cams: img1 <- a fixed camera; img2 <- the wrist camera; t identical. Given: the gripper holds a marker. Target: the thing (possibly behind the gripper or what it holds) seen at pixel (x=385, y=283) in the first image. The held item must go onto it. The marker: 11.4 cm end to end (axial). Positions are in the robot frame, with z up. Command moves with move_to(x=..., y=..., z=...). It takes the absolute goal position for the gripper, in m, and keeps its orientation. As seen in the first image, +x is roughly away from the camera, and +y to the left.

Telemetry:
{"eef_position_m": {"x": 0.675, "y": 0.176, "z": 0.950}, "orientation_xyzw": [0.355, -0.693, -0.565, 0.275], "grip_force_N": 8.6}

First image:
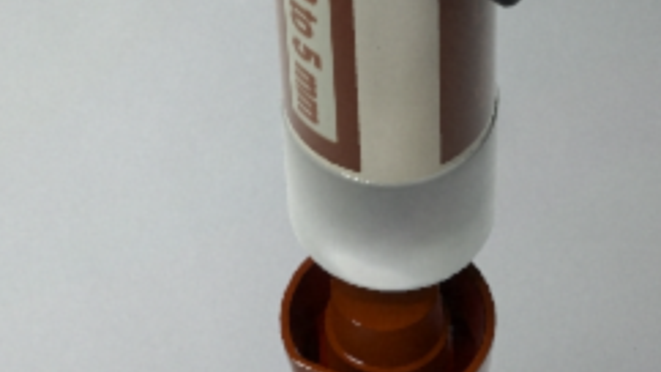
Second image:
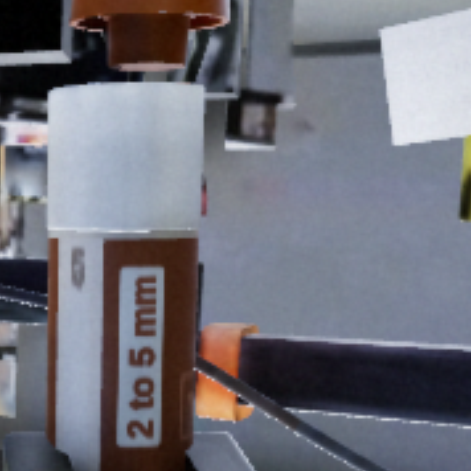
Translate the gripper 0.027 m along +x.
move_to(x=0.702, y=0.176, z=0.950)

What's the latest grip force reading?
8.6 N

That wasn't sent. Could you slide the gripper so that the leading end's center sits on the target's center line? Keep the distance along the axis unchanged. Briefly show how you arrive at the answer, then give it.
Now at {"x": 0.675, "y": 0.176, "z": 0.950}
Move by {"x": -0.006, "y": 0.000, "z": 0.000}
x: 0.675 - 0.006 = 0.669
y: 0.176 + 0.000 = 0.176
z: 0.950 + 0.000 = 0.950
Final answer: move_to(x=0.669, y=0.176, z=0.950)
